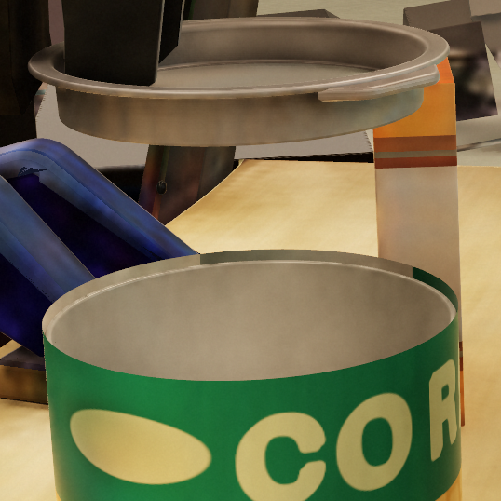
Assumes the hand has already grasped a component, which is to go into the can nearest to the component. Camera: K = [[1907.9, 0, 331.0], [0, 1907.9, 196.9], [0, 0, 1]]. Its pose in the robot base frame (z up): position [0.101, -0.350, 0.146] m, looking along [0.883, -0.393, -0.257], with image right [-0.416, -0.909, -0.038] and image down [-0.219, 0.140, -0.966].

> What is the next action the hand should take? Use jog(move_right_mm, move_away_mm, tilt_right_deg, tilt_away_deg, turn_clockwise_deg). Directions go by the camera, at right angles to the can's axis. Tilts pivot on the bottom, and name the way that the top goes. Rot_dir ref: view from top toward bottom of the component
jog(0.0, -4.9, 0, -1, 0)

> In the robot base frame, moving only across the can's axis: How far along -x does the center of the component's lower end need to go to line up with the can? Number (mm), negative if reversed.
4.6

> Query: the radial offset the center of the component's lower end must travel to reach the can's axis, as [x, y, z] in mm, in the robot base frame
[-4.6, 1.8, 0.0]

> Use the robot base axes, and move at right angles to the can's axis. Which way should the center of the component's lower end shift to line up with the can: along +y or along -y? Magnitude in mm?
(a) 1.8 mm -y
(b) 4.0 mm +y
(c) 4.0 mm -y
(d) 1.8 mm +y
d

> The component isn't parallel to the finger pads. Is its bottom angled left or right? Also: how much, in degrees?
left, 0.1°

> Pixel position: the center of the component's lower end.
(240, 106)

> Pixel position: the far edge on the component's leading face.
(239, 72)

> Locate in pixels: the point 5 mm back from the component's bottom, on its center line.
(239, 74)

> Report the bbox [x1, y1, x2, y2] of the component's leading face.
[58, 71, 423, 147]

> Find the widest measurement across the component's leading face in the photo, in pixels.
365 px

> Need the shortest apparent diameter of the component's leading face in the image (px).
74 px

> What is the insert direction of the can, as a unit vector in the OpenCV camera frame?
[0.04, 0.97, 0.26]

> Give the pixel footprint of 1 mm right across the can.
6.3

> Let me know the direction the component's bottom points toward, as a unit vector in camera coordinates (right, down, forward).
[0.03, 0.97, 0.25]

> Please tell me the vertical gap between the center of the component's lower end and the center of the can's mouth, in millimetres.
33.3 mm

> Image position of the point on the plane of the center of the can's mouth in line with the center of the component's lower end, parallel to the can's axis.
(251, 309)

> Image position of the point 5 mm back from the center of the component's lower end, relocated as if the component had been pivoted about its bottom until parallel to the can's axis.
(239, 74)

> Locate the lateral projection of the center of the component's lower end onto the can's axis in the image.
(241, 112)

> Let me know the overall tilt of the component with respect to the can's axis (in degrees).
0.8°
